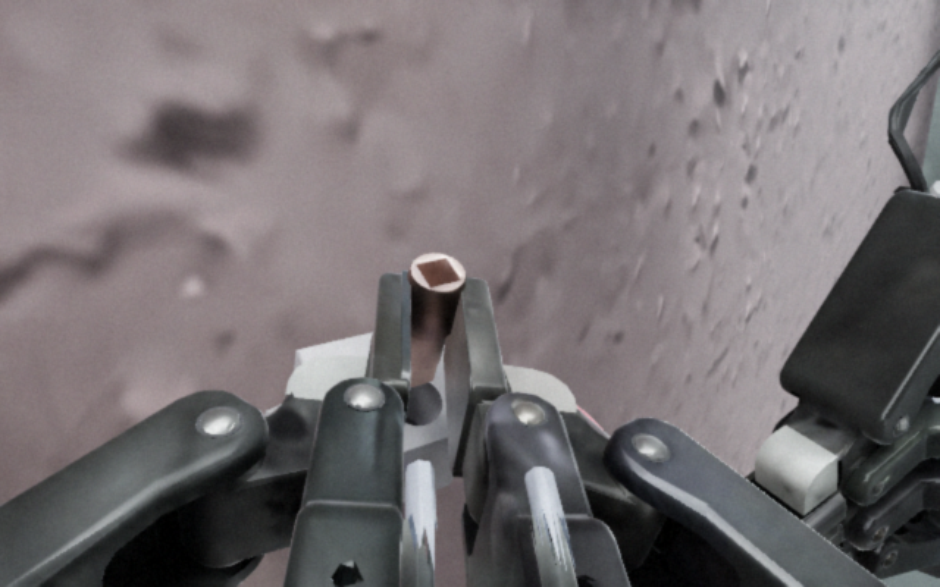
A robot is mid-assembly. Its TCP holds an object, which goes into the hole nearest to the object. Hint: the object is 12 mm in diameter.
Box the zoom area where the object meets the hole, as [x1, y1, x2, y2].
[340, 240, 570, 470]
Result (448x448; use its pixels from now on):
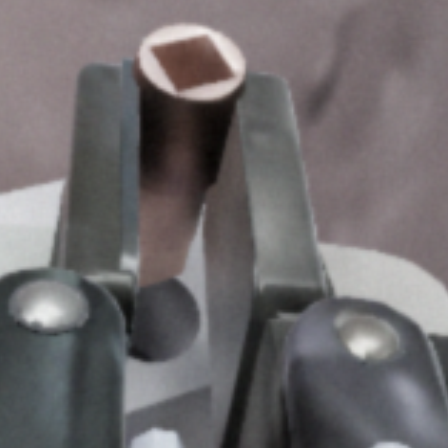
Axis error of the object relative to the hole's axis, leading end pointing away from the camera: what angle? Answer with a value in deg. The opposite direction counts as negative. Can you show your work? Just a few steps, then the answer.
If it were straight, the object would be seen about 34° from end-on
It's seen about 38° from end-on
Its rear end leans 38 - 34 = 4° away from the camera, so its leading end points toward the camera
So: -4
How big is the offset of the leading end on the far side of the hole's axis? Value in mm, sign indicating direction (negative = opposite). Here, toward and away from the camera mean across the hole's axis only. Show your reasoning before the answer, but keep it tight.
Leading end at (150, 263), hole at (149, 314)
Gap along the axis ≈ 7.2 mm
Pushed straight in, it lands at (138, 293)
Its miss has a component of 15.5 px away from the camera
Scale that way ≈ 6.91 px/mm
Offset = 15.5 / 6.91 = 2.2 mm
So: 2.2
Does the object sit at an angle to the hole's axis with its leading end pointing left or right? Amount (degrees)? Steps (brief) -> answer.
Leading end at (150, 263)
30 mm back along its center line: (186, 88)
If it were straight, that would be at (211, 111)
The difference has a component of 31.1 px left
At about 9.63 px/mm, that's 31.1 / 9.63 = 3.2 mm
Its rear end leans asin(3.2 / 30) = 6° that way, so its leading end points right
So: Right, 6°
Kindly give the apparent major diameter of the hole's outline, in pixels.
106 px
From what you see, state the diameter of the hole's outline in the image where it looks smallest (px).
92 px
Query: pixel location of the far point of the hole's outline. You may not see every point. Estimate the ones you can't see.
(166, 272)
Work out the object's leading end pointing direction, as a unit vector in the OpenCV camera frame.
[-0.19, 0.70, 0.69]
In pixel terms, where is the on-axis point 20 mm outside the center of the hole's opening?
(186, 226)
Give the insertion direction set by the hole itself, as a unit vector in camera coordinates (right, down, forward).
[-0.27, 0.62, 0.74]
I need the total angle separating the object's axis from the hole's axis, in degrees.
7°
